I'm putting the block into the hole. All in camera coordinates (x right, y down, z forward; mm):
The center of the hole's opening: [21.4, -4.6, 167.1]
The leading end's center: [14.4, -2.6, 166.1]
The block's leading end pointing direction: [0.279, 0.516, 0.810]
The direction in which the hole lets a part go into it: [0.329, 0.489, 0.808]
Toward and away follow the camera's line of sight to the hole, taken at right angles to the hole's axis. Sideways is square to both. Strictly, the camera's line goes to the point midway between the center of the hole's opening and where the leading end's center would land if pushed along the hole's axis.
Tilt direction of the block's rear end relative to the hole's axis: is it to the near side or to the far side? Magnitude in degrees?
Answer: 0°
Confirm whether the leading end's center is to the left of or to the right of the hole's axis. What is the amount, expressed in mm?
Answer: left, 7.1 mm
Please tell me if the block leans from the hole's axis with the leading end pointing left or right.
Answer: left
